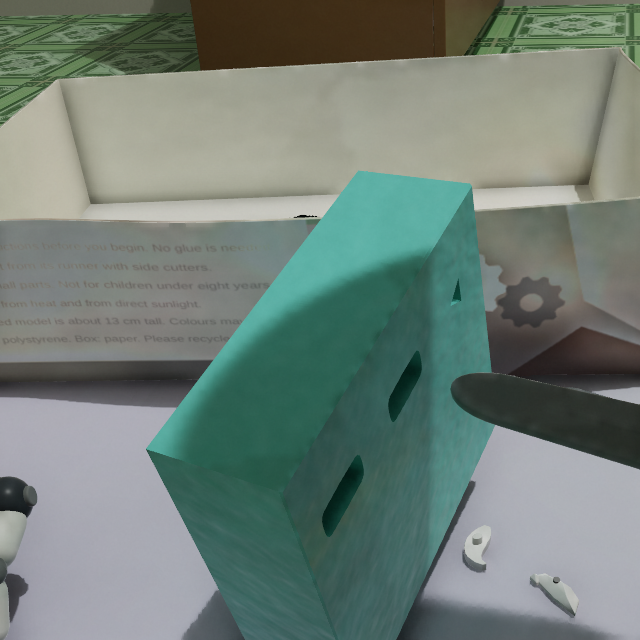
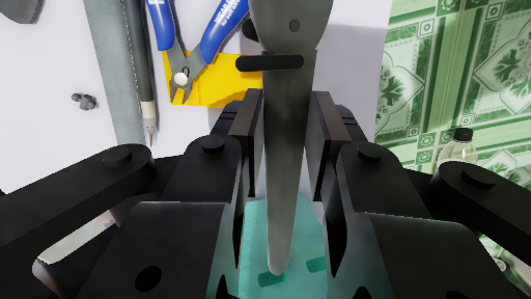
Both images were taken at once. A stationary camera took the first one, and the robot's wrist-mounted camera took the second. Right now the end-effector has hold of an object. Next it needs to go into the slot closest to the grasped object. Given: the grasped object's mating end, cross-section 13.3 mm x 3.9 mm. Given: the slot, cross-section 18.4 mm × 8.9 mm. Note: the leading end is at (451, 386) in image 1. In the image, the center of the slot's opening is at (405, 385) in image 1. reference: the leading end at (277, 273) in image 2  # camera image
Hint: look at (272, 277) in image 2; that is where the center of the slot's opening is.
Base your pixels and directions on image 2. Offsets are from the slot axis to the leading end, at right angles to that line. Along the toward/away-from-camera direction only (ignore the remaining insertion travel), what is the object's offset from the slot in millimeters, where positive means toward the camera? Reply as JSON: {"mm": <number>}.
{"mm": 4.5}
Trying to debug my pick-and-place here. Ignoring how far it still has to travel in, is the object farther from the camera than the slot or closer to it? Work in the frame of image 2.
Closer
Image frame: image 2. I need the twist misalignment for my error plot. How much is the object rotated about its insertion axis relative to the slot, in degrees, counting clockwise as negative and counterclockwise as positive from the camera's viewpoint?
3°
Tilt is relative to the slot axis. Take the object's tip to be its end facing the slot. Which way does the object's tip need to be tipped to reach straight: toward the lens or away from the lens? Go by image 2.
Away from the lens, by 2°.
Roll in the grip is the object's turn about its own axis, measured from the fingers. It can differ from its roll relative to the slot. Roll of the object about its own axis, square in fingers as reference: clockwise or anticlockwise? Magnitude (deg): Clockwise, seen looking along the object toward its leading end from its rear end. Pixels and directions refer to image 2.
23° anticlockwise
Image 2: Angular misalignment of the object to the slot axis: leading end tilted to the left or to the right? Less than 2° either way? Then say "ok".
ok
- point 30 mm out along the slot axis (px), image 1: (530, 415)
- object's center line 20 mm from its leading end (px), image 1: (539, 409)
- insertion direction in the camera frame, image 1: [-0.87, -0.18, 0.46]
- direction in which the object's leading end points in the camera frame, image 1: [-0.87, -0.21, 0.44]
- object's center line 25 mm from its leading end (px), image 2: (279, 244)
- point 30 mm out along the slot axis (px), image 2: (273, 247)
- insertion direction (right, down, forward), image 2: [0.00, 0.86, 0.52]
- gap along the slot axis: 12.6 mm
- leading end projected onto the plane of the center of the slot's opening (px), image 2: (277, 285)
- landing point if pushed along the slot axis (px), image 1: (399, 374)
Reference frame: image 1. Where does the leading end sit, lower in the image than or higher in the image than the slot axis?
higher
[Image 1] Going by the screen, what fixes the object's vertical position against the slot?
Bring it lower
